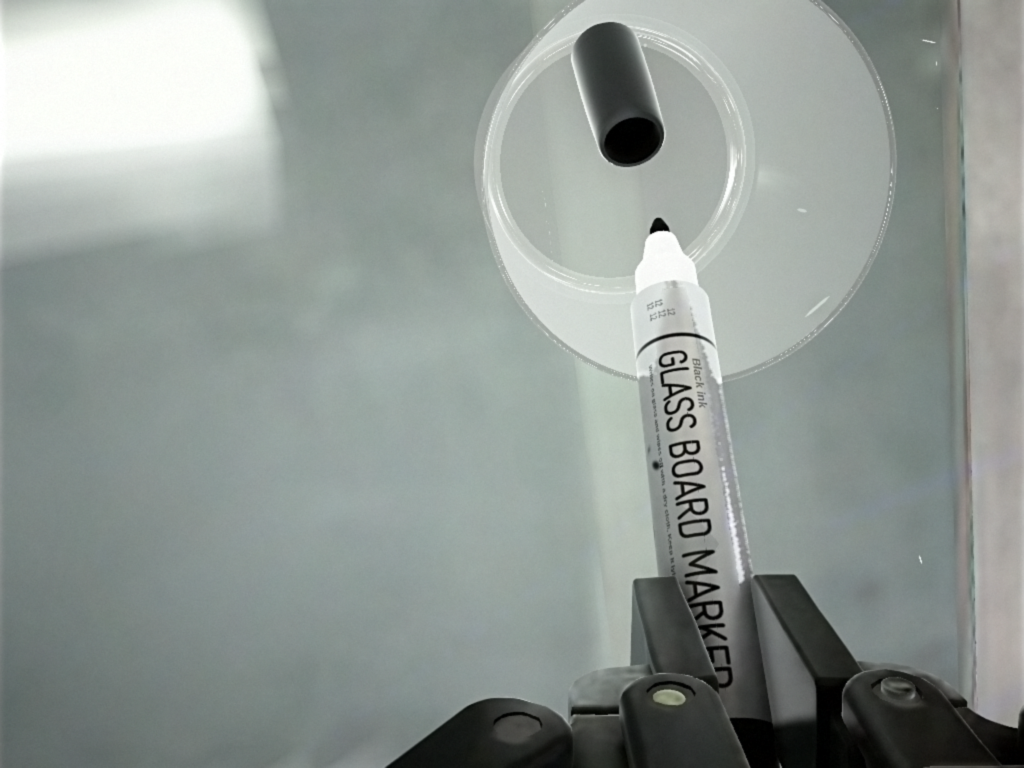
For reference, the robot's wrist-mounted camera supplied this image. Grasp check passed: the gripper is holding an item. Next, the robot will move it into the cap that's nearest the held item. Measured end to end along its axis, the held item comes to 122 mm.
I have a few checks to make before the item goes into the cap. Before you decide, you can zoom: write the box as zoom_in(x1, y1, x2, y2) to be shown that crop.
zoom_in(490, 100, 760, 370)
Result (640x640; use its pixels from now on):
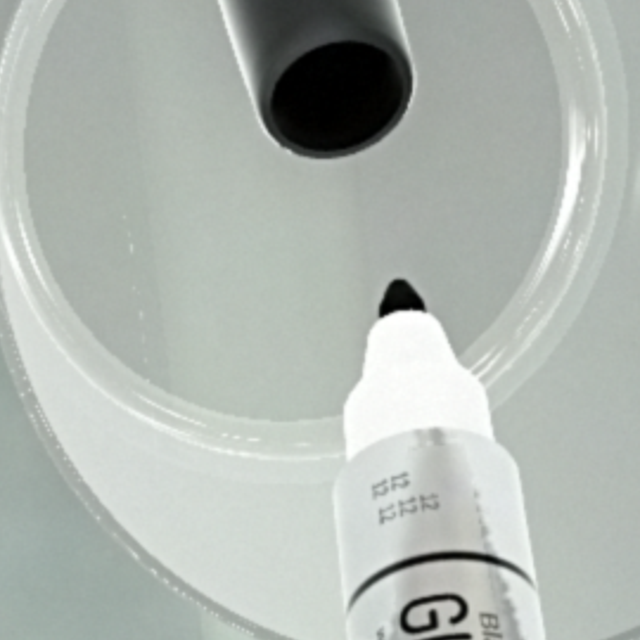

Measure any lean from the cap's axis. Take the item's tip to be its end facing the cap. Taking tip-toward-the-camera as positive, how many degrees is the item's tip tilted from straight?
2 degrees

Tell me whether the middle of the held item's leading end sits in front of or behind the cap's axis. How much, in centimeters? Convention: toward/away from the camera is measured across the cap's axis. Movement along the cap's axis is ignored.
in front, 0.33 cm

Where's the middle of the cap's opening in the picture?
(337, 97)

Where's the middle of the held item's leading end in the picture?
(398, 283)

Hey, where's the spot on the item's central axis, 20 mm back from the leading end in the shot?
(420, 450)

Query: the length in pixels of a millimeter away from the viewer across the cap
7.9

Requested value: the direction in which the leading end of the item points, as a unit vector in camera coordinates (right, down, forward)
[-0.01, -0.81, 0.58]

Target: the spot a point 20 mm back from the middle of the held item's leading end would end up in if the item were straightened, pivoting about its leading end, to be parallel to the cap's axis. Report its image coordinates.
(445, 438)

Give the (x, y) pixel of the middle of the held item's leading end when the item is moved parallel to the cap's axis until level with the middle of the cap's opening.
(333, 71)
